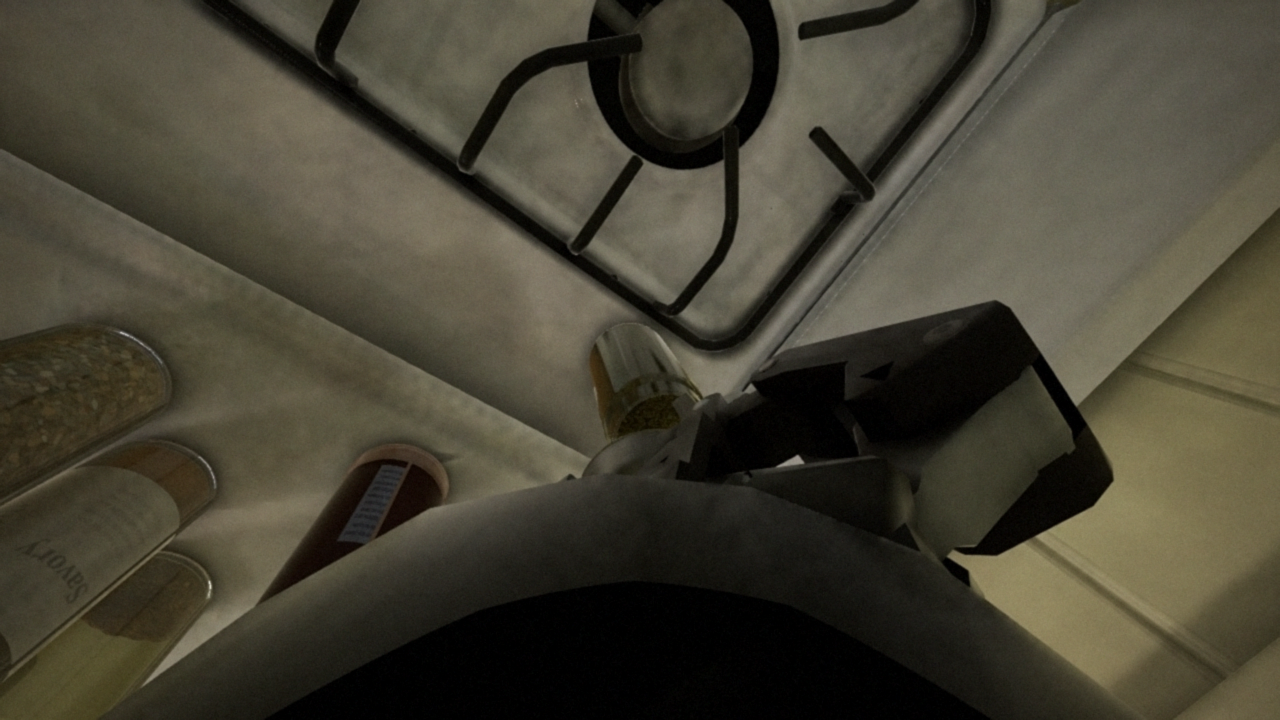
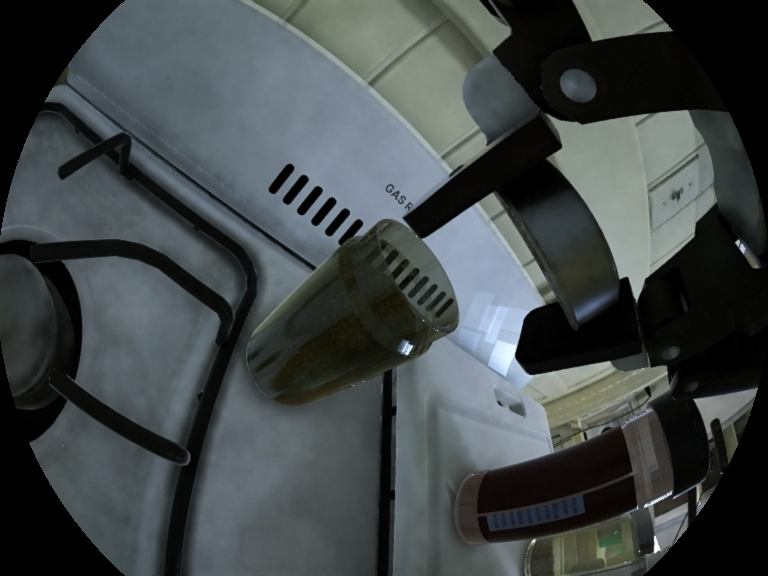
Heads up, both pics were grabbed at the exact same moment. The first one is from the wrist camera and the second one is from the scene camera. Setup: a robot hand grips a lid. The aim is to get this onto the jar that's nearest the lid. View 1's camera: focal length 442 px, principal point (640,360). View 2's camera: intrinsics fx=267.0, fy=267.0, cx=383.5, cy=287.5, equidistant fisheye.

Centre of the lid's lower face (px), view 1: (648,488)
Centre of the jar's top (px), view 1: (663,437)
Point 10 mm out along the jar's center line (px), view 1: (669,451)
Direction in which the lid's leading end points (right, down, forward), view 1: [-0.18, -0.37, 0.91]
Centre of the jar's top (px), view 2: (422,271)
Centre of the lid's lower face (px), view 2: (532,252)
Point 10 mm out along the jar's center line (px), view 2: (449,254)
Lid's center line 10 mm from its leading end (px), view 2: (563,232)
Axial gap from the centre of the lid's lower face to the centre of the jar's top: 30.8 mm
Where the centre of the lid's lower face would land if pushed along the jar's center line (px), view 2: (440,307)
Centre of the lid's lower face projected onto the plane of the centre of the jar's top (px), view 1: (633,439)
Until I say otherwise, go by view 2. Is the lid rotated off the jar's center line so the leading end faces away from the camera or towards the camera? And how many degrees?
Towards, 1°
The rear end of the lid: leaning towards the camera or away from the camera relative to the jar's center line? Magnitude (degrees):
Away, 1°
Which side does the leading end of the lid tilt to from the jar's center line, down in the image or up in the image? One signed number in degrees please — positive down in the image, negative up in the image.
0
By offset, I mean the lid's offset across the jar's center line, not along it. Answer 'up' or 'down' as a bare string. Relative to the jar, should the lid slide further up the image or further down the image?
up
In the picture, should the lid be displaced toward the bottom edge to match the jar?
No
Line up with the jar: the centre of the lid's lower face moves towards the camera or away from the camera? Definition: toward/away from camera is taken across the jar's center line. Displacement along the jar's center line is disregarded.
Away
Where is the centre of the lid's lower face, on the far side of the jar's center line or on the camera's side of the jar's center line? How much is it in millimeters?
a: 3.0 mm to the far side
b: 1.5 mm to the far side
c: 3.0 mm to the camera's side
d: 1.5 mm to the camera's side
c
